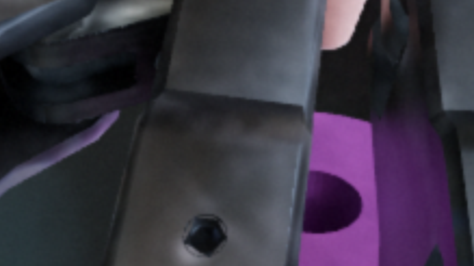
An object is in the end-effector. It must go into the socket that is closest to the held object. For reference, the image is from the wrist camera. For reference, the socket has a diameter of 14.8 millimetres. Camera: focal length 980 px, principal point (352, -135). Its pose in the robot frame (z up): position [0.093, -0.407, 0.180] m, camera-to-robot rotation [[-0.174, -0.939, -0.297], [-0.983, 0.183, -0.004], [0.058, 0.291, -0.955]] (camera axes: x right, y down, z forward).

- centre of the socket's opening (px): (311, 200)
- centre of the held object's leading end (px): (318, 42)
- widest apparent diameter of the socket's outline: 102 px
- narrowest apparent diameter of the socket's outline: 63 px
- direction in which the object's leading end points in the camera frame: [-0.11, 0.95, 0.30]
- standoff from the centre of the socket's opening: 25 mm
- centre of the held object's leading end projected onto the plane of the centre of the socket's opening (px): (300, 198)
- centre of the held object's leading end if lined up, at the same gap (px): (330, 43)
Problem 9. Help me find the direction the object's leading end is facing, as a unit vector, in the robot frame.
[-0.96, 0.28, -0.02]
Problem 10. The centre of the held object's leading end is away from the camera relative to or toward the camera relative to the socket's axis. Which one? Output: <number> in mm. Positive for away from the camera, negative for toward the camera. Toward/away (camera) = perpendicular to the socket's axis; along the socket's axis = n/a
0
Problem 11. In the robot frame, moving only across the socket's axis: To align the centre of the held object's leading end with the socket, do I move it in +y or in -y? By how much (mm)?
-y, 2 mm
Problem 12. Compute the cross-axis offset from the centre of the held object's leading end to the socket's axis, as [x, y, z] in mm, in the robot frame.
[-0.5, -1.5, 0.2]
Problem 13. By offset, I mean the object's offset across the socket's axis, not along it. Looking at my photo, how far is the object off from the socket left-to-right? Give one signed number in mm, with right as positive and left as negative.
-2 mm
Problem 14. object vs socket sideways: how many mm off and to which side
2 mm, left
